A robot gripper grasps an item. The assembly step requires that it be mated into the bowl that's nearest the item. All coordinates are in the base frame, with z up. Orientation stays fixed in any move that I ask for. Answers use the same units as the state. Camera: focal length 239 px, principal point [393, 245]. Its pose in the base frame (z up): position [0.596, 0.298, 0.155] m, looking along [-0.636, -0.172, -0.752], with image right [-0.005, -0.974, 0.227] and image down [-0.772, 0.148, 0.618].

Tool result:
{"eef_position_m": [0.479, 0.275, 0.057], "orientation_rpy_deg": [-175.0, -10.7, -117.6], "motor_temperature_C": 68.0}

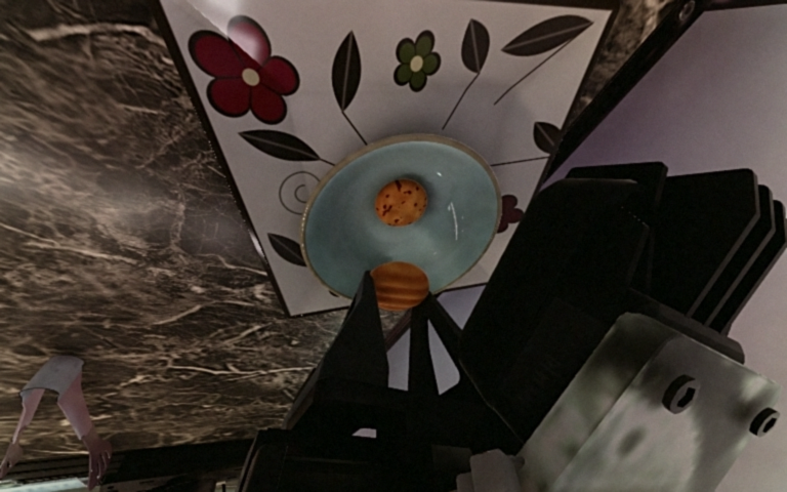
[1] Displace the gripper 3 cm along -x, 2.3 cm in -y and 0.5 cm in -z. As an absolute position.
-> [0.449, 0.252, 0.052]

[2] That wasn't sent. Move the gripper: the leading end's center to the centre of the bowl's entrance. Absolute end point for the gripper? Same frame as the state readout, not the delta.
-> [0.501, 0.266, 0.044]

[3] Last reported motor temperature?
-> 68.0 C
